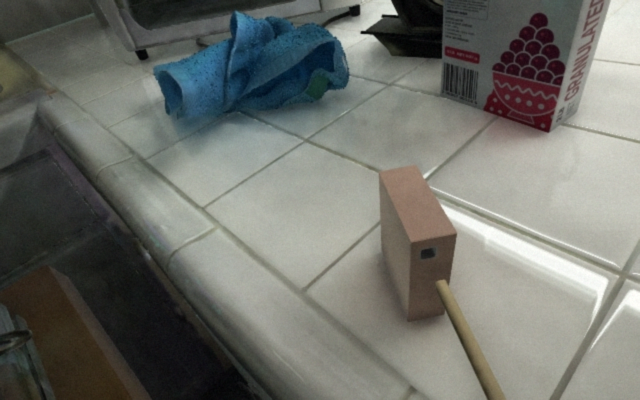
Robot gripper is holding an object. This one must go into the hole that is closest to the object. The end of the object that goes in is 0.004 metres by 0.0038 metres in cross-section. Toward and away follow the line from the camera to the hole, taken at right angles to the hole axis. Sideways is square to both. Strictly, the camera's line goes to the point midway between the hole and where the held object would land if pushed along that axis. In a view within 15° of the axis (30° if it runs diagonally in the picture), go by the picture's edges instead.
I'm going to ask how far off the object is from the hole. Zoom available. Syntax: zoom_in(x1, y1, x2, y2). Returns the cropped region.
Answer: zoom_in(390, 230, 550, 390)
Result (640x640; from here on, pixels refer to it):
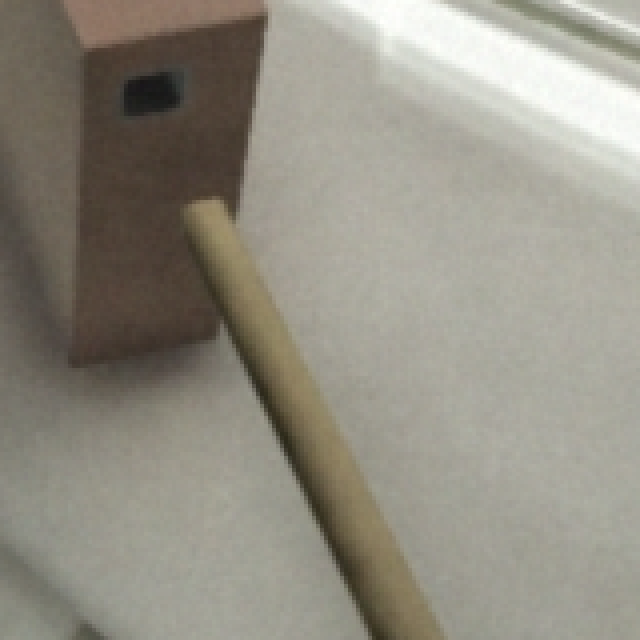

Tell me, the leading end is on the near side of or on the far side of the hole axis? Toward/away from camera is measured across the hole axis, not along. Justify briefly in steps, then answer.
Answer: Leading end at [200, 213], hole at [153, 93]
Gap along the axis ≈ 11.9 mm
Pushed straight in, it lands at [151, 113]
Its miss has a component of 17.7 px to the far side
Scale that way ≈ 6.44 px/mm
Offset = 17.7 / 6.44 = 2.7 mm
Answer: Far side

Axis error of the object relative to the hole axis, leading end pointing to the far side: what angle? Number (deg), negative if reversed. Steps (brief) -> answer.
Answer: If it were straight, the object would be seen about 58° from end-on
It's seen about 59° from end-on
Its back end leans 59 - 58 = 1° to the far side, so its leading end points to the near side
Answer: -1

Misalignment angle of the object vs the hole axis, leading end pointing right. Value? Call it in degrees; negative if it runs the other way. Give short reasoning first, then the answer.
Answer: Leading end at [200, 213]
30 mm back along its center line: [359, 539]
If it were straight, that would be at [357, 537]
The difference has a component of 0.8 px right
At about 13.76 px/mm, that's 0.8 / 13.76 = 0.1 mm
Its back end leans asin(0.1 / 30) = 0° that way
Answer: 0

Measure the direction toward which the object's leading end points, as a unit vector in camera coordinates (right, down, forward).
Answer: [-0.15, -0.64, 0.76]

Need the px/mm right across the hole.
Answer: 10.8
